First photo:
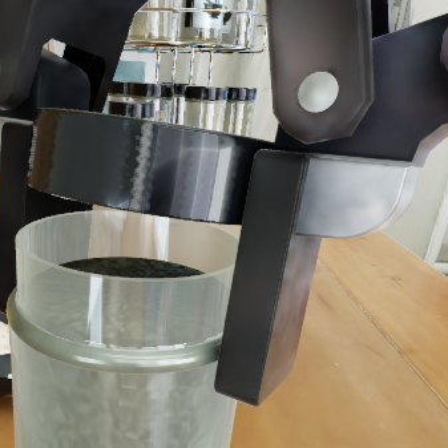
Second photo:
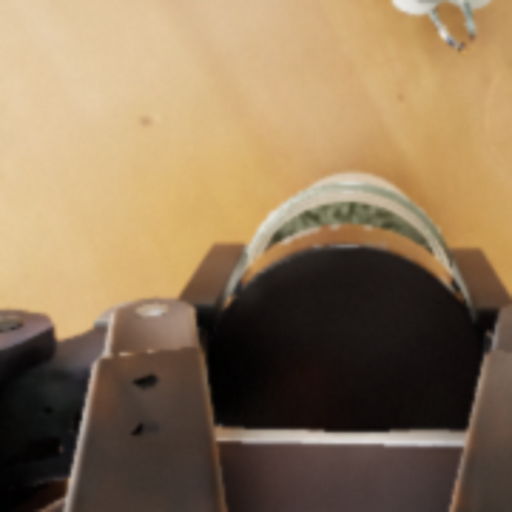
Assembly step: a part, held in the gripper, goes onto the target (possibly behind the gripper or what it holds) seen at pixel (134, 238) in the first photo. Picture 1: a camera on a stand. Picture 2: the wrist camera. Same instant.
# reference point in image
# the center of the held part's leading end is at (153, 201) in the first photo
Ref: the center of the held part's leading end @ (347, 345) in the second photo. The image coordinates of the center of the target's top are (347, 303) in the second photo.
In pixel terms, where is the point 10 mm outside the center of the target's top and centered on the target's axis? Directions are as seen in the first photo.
(137, 180)
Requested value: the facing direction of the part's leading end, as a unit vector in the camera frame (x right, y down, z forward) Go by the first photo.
[-0.15, 0.95, 0.27]
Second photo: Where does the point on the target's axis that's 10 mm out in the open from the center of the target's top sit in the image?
(346, 316)
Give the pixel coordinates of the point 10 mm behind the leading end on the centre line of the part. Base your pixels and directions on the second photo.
(345, 372)
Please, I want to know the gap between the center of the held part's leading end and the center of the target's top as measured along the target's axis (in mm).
5.4 mm
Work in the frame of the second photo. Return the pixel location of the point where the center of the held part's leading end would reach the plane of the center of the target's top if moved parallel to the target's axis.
(348, 337)
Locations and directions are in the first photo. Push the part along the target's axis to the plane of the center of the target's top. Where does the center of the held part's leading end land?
(151, 230)
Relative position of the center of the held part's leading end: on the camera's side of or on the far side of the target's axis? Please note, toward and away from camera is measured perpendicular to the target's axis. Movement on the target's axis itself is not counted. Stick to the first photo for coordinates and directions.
far side
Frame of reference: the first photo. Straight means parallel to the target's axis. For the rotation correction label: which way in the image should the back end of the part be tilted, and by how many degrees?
Left, 5°
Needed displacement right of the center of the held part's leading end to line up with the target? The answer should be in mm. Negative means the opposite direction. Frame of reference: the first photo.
-3.1
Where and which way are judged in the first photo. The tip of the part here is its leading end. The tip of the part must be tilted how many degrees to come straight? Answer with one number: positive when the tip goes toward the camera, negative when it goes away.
-8°
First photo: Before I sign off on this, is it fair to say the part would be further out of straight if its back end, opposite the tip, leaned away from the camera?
Yes
